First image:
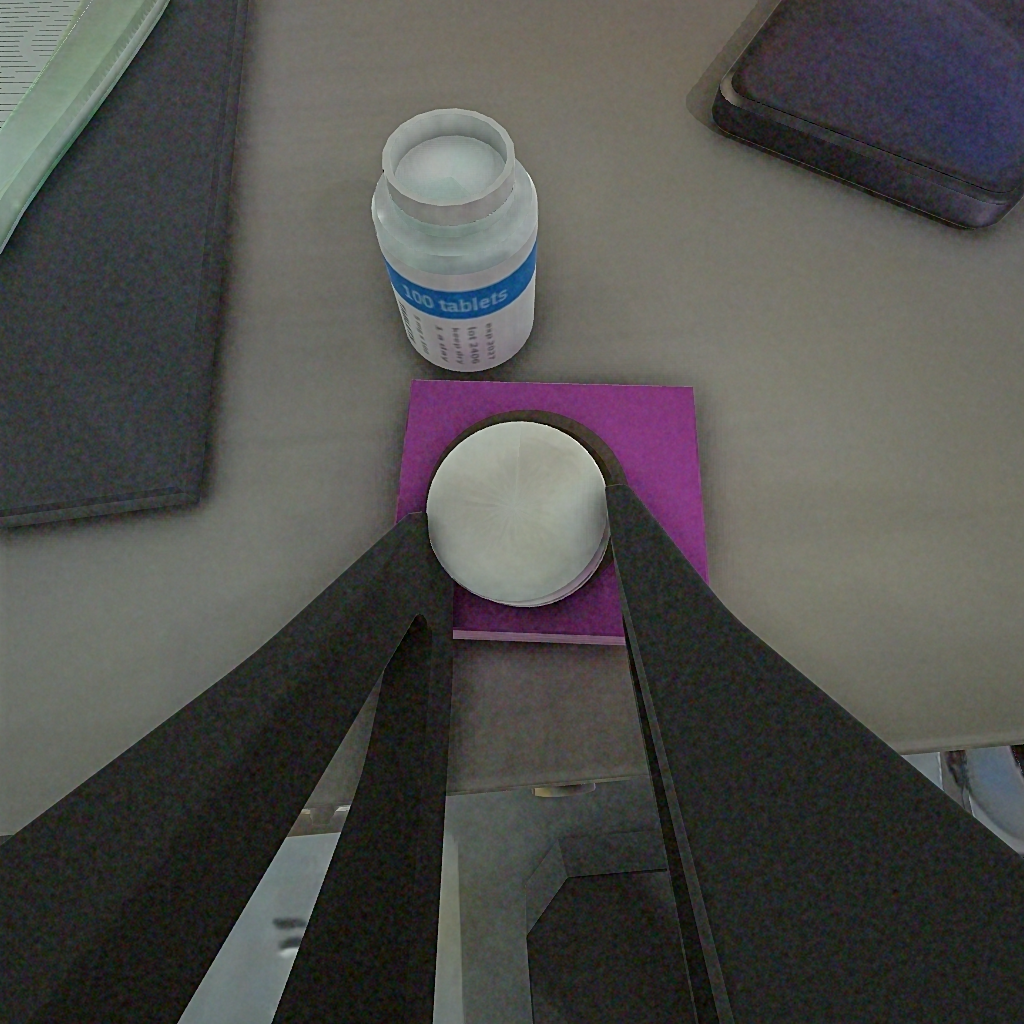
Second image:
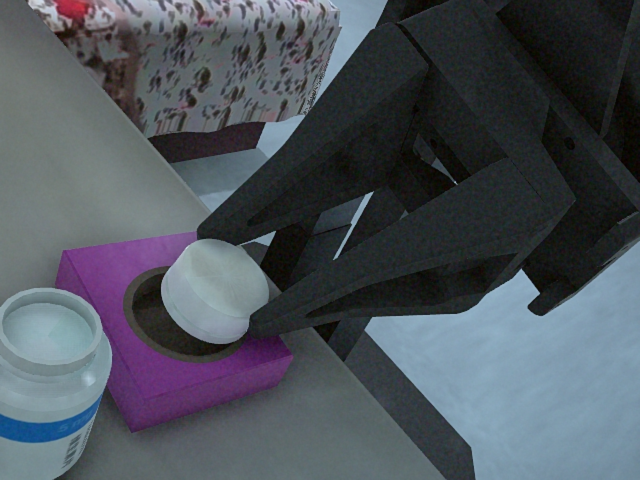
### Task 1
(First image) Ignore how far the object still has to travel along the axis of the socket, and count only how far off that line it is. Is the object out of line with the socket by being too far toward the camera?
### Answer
Yes
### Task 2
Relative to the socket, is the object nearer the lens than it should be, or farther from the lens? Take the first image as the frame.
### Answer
Nearer
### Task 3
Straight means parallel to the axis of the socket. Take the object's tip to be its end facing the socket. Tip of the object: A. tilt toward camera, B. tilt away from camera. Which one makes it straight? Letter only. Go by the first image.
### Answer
A
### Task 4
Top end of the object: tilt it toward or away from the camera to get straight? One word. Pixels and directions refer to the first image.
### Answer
away
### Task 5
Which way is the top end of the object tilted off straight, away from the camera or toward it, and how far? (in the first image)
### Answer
Toward the camera, 8 degrees
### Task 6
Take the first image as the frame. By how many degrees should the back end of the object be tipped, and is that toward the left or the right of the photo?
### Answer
8°, toward the right.
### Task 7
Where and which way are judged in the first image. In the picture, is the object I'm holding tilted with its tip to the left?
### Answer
No
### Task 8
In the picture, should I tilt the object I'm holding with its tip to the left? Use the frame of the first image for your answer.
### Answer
Yes
